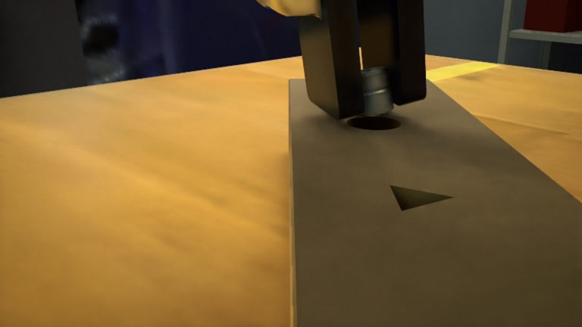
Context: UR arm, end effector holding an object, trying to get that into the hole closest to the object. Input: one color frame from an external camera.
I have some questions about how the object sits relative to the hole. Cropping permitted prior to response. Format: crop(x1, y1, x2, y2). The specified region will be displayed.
crop(320, 40, 420, 140)
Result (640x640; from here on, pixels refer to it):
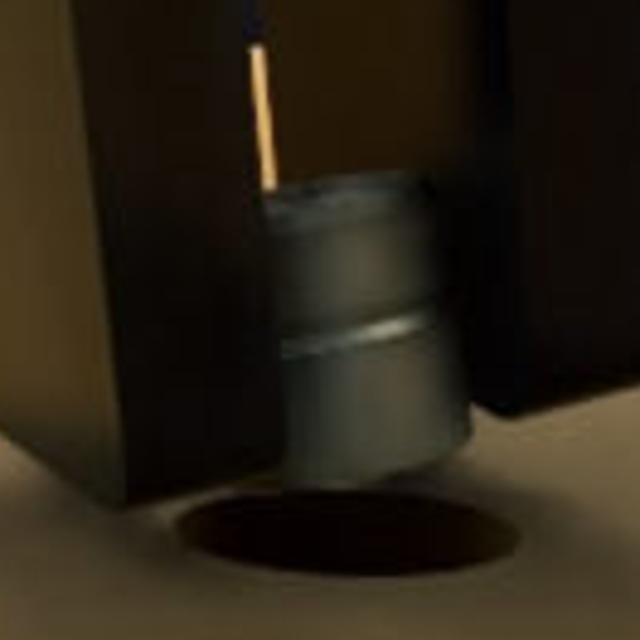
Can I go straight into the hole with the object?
No. Swing the object's back end 12° right and 5° to the near side, pivoting on its bottom. Then slide it straight in.
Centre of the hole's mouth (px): [346, 530]
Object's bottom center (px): [342, 465]
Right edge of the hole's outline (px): [522, 537]
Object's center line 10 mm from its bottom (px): [301, 215]
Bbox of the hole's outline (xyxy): [172, 488, 522, 577]
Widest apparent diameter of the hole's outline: 350 px
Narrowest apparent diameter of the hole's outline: 88 px
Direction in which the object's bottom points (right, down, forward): [0.19, 0.96, 0.21]
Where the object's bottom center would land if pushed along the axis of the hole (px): [339, 533]
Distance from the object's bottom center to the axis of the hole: 1 mm
